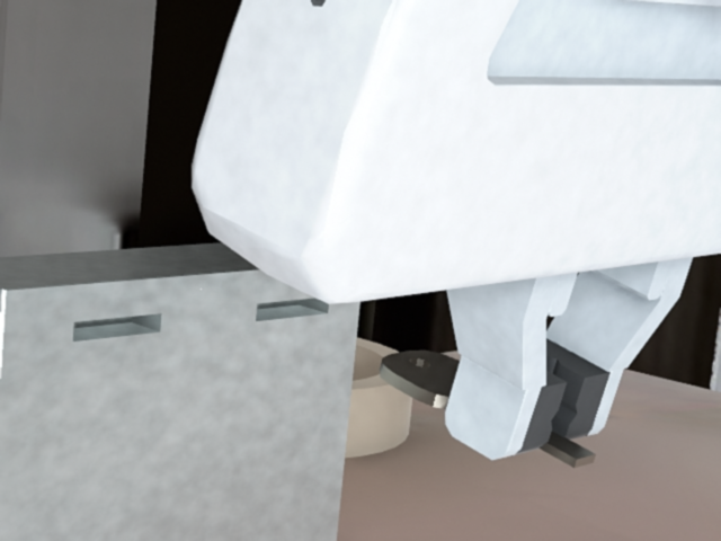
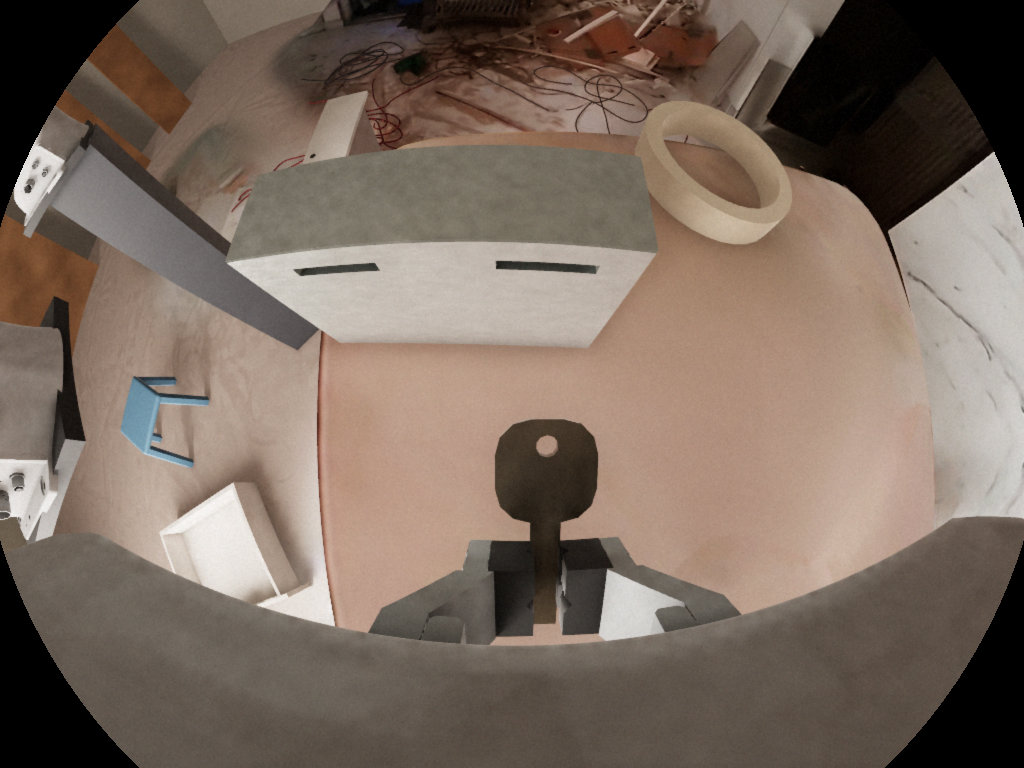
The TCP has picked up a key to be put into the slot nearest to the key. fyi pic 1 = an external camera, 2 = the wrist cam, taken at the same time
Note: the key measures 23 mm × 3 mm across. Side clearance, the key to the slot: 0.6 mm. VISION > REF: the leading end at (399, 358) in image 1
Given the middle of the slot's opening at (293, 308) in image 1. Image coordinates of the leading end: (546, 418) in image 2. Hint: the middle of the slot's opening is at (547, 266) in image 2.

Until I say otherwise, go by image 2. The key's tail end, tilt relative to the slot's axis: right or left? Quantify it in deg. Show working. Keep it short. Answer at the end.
Leading end at (546, 418)
50 mm back along its center line: (542, 610)
If it were straight, that would be at (538, 629)
The difference has a component of 2.7 px right
At about 4.1 px/mm, that's 2.7 / 4.1 = 0.7 mm
Its tail end leans asin(0.7 / 50) = 1° that way, so its leading end points left
Answer: right, 1°
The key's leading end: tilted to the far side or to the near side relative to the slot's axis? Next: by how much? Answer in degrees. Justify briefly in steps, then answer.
If it were straight, the key would be seen about 85° from end-on
It's seen about 96° from end-on
Its tail end leans 96 - 85 = 11° to the far side, so its leading end points to the near side
Answer: near side, 11°
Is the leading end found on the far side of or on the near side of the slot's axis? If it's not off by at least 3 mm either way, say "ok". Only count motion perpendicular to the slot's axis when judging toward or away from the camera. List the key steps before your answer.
Image 2: leading end at (546, 418), slot at (547, 266)
Image 1: leading end at (399, 358), slot at (293, 308)
Let g be the gap along the axis, d the offset away from image 2's camera, and s the offset to the right in image 2
s ≈ 0.1 mm
In image 2 it looks 32.7 mm out along the axis: 0.88 g + 0.48 d = 32.7
In image 1 it looks 3.9 mm across the axis (down is positive): 0.93 d - 0.37 s = 3.9
Solving: g = 34.8 mm, d = 4.2 mm
Answer: far side
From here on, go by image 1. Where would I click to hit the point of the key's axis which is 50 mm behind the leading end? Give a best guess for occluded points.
(570, 452)
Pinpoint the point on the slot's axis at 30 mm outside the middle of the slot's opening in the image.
(384, 335)
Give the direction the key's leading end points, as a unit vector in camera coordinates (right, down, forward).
[-0.71, -0.37, 0.60]
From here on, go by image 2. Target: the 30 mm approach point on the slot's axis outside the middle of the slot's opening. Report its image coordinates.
(546, 393)
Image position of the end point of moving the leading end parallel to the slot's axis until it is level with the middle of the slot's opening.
(548, 275)
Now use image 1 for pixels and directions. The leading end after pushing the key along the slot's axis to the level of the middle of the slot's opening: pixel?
(293, 325)
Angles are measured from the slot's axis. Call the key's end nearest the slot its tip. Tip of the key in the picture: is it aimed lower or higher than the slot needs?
higher
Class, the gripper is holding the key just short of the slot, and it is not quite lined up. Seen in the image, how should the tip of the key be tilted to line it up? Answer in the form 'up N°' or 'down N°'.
down 10°
